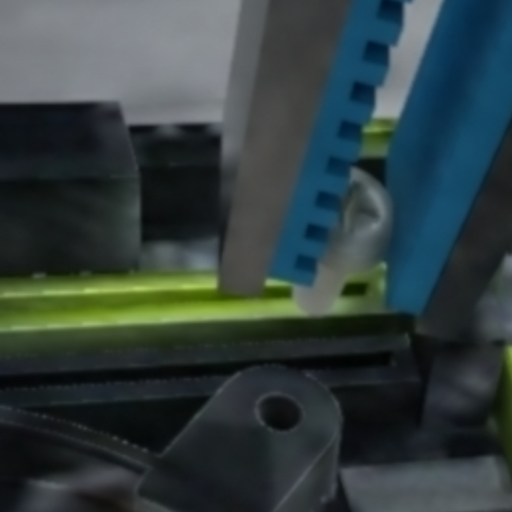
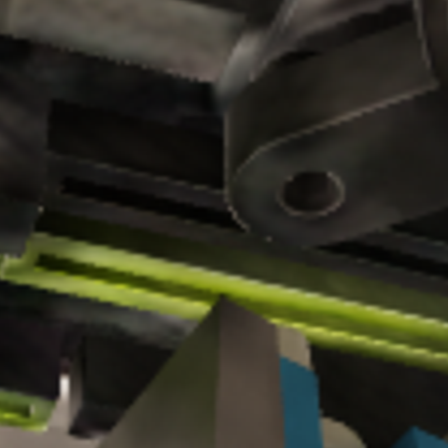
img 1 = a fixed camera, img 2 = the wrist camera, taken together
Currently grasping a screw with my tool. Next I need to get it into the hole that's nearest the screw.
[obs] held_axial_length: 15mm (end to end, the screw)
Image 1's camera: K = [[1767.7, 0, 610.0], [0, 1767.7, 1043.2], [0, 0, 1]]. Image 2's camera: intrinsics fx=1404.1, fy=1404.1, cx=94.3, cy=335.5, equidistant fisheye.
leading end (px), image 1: (313, 298)
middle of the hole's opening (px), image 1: (279, 412)
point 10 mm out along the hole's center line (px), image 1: (286, 336)
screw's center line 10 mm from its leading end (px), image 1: (337, 240)
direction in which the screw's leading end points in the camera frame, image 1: [-0.36, 0.10, 0.93]
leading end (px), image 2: (277, 346)
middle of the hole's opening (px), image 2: (311, 194)
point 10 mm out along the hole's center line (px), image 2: (322, 305)
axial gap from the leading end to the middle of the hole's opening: 12.7 mm
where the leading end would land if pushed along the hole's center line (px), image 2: (267, 202)
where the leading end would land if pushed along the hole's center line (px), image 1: (302, 395)
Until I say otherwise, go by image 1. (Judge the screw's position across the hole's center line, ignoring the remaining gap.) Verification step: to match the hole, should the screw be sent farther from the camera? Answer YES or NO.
NO
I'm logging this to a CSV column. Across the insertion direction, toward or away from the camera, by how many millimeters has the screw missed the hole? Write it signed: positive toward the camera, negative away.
-2.5
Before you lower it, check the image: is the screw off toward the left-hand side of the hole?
No
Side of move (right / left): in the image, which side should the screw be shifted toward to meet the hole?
Left
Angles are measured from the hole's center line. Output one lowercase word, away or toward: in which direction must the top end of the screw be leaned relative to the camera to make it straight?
away
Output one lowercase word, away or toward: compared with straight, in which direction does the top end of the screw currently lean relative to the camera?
toward
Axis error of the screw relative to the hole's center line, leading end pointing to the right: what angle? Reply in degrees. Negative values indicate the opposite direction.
-8
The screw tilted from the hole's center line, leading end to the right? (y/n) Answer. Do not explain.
no
